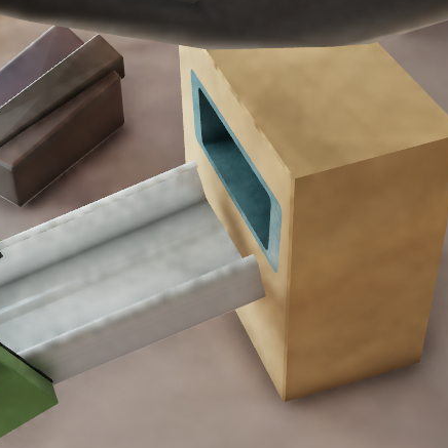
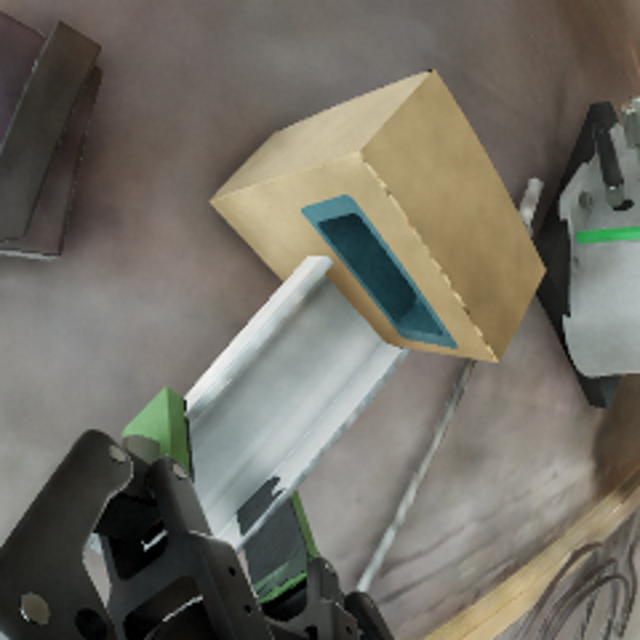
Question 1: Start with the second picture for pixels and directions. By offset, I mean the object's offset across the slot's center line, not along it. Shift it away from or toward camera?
Toward
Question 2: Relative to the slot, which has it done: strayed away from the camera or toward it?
away
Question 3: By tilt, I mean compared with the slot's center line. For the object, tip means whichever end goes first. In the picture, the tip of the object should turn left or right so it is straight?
left
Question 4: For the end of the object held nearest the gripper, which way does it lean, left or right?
left
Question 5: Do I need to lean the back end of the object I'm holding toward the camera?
Yes.
